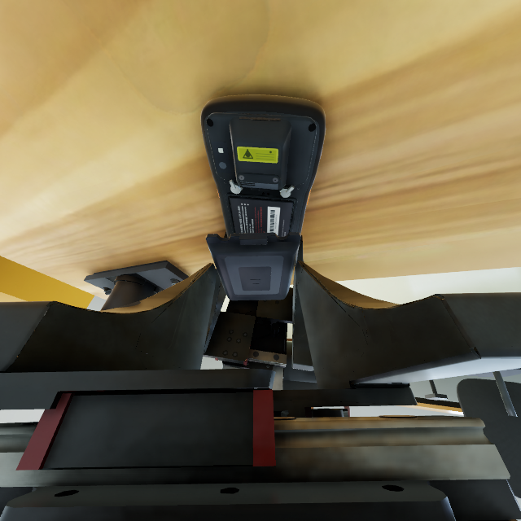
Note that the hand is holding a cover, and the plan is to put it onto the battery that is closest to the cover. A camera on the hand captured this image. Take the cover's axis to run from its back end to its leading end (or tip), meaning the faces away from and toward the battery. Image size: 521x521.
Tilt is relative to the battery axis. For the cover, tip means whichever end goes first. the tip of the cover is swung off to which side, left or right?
left
